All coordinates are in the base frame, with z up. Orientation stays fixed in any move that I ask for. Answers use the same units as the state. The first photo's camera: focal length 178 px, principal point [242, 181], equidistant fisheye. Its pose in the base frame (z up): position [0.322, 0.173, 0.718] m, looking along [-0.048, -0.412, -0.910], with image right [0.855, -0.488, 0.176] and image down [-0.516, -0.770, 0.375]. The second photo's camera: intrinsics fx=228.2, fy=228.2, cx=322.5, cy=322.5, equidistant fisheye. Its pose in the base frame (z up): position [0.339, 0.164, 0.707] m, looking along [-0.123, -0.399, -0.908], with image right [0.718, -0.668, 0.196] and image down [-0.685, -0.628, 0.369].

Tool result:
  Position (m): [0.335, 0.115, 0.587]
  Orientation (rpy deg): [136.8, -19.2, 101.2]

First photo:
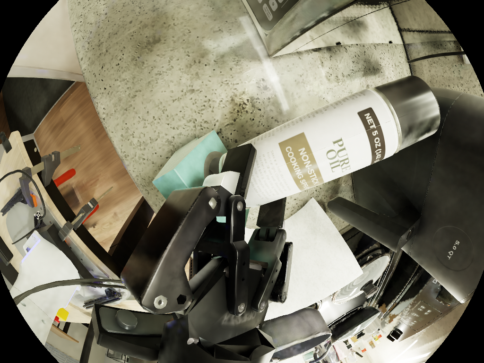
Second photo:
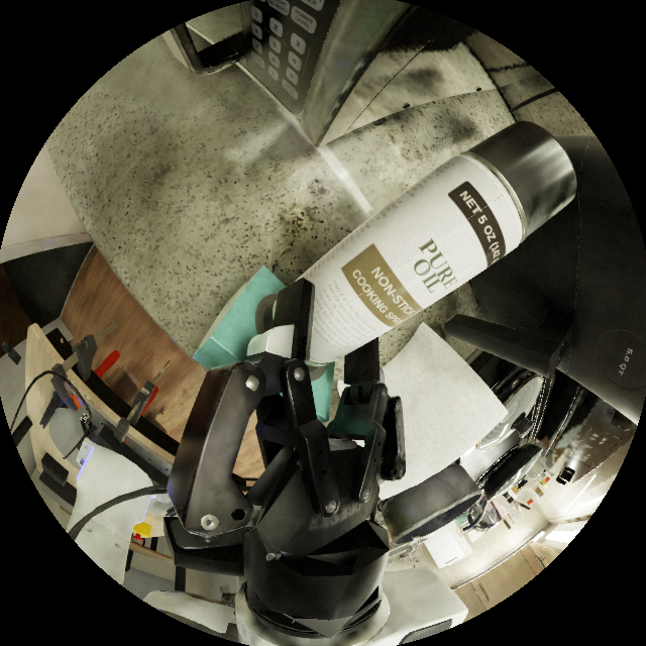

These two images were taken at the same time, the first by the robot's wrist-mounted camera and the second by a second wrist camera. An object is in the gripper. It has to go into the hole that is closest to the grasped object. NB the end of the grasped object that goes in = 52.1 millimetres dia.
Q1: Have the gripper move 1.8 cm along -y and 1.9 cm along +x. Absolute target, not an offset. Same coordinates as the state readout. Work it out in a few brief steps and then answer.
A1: Now at [0.335, 0.115, 0.587]
Move by [0.019, -0.018, 0.000]
x: 0.335 + 0.019 = 0.354
y: 0.115 - 0.018 = 0.097
z: 0.587 + 0.000 = 0.587
Final answer: [0.354, 0.097, 0.587]
